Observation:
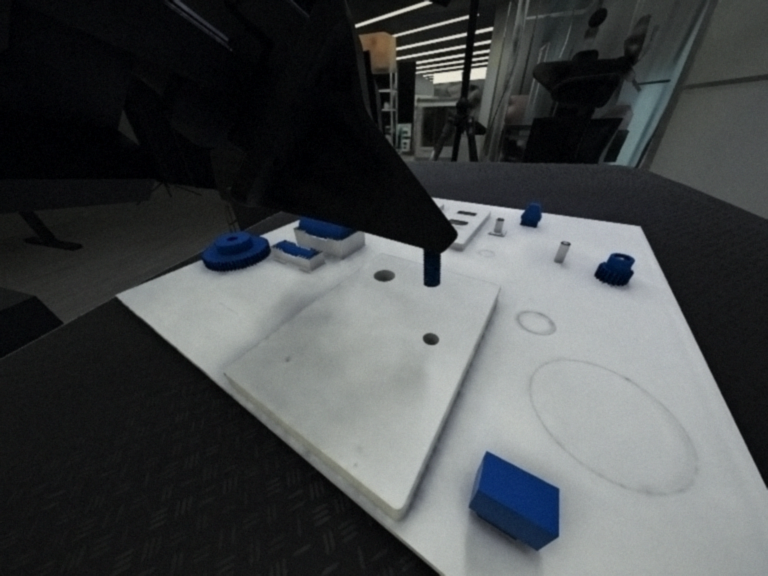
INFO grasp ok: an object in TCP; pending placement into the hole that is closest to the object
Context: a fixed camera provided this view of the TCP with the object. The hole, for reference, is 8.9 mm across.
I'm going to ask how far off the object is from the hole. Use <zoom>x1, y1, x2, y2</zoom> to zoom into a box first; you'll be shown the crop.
<zoom>390, 220, 530, 360</zoom>
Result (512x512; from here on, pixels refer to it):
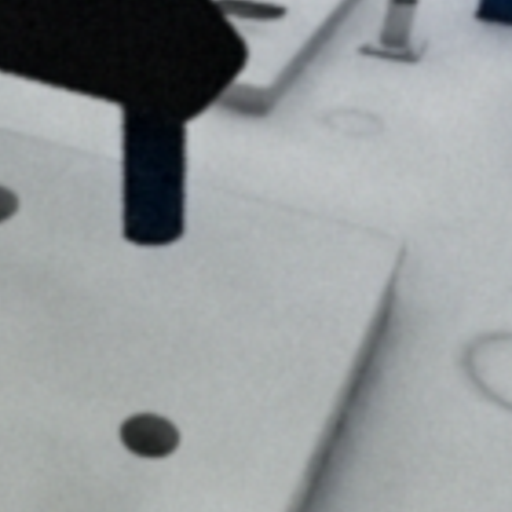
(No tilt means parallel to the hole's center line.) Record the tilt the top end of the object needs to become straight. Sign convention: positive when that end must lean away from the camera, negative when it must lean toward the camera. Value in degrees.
-9°
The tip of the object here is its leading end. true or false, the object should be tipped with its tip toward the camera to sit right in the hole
false
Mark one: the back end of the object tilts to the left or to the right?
left
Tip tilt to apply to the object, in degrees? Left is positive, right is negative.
+5°
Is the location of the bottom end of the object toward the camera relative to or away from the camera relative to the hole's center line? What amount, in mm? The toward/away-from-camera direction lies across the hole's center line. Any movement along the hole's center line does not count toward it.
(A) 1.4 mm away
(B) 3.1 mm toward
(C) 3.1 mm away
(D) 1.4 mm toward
C
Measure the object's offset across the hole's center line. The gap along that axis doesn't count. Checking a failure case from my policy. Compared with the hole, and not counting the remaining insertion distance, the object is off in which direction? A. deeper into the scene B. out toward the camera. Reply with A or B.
A
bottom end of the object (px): [153, 233]
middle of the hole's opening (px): [150, 434]
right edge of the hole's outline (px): [179, 438]
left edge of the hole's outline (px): [120, 430]
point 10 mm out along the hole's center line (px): [155, 387]
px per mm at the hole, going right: 6.6
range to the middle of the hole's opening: 14.8 cm
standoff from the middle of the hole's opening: 35.3 mm
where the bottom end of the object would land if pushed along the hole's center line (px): [134, 417]
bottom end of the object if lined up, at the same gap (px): [171, 248]
